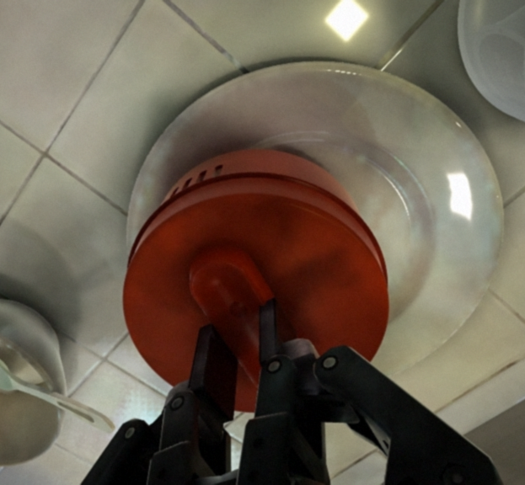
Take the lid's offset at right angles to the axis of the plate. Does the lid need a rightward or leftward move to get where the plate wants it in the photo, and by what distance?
Rightward, 27.4 mm

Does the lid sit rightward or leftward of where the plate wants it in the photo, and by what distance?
Leftward, 27.4 mm

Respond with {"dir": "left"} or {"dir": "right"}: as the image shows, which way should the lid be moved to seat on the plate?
{"dir": "right"}

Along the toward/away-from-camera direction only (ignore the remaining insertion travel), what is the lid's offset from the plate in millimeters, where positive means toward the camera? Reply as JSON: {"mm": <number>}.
{"mm": 10.3}

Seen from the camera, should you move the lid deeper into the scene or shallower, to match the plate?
Deeper
